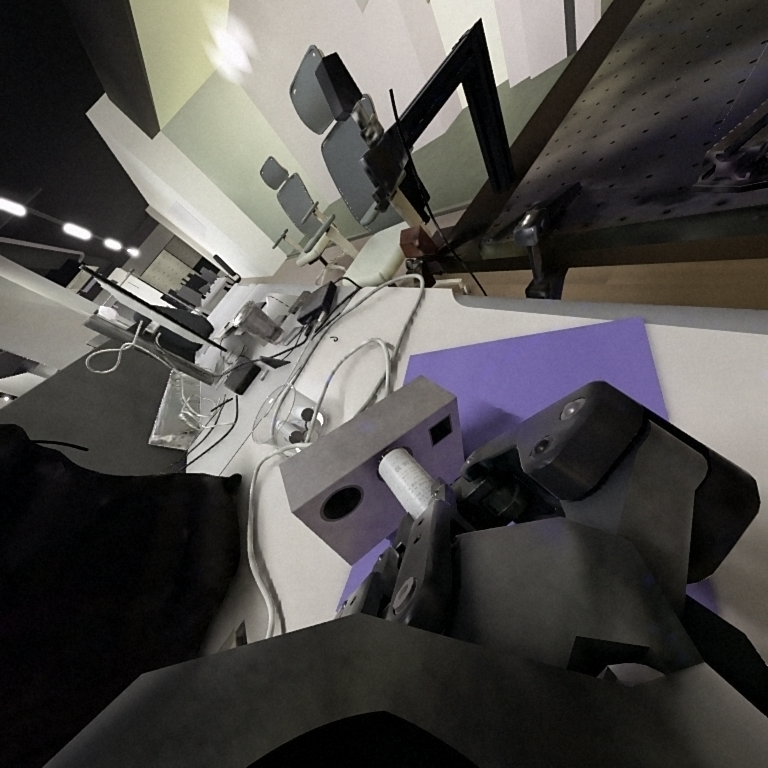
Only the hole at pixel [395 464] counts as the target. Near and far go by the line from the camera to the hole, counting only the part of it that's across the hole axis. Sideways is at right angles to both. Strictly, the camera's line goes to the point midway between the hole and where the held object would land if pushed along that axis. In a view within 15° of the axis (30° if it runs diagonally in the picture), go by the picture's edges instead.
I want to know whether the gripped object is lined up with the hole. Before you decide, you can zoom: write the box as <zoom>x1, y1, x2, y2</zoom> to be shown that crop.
<zoom>320, 380, 460, 520</zoom>
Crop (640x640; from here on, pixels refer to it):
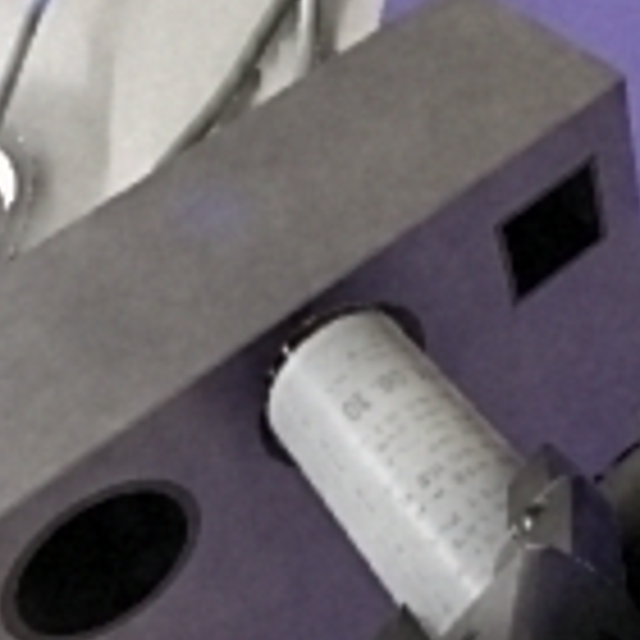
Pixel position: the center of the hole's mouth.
[345, 386]
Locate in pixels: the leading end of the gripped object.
[324, 362]
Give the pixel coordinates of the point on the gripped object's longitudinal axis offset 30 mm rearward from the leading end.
[444, 508]
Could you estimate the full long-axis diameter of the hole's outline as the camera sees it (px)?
173 px
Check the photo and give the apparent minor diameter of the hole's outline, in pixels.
99 px
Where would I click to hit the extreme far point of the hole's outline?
[375, 423]
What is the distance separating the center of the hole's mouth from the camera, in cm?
19.2 cm
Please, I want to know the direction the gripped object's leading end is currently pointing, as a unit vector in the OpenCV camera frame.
[-0.51, -0.40, 0.76]
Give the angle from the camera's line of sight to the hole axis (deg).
56 degrees
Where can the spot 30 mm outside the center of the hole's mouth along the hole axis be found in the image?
[457, 523]
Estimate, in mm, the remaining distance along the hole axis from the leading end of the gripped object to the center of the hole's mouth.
5.5 mm
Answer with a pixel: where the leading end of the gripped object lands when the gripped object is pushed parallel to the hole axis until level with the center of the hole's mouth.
[305, 340]
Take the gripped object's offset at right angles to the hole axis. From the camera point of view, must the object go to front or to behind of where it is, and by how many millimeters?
To behind, 16.3 mm
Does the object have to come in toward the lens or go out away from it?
out
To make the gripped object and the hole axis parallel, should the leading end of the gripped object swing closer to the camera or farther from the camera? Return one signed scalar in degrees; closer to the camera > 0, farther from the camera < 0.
0
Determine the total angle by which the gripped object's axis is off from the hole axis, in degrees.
0 degrees
